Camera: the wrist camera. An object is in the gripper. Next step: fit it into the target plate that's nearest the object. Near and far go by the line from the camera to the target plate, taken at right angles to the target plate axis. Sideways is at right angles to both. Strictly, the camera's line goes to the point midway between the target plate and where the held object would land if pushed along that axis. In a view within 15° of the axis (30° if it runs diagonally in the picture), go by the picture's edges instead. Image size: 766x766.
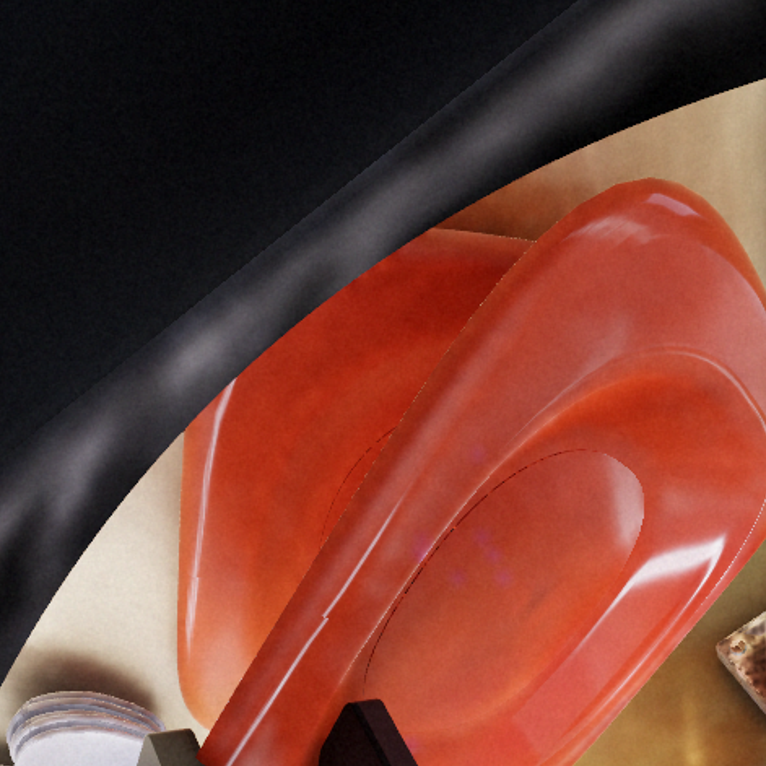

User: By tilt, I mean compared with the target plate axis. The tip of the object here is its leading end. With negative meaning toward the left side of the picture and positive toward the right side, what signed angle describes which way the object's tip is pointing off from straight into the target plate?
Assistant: -11°
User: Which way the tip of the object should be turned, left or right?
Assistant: It should be turned to the right.
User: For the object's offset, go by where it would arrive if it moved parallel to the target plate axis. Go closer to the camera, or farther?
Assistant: Farther.
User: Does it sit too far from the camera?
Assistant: No.
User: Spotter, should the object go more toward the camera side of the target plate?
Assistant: No
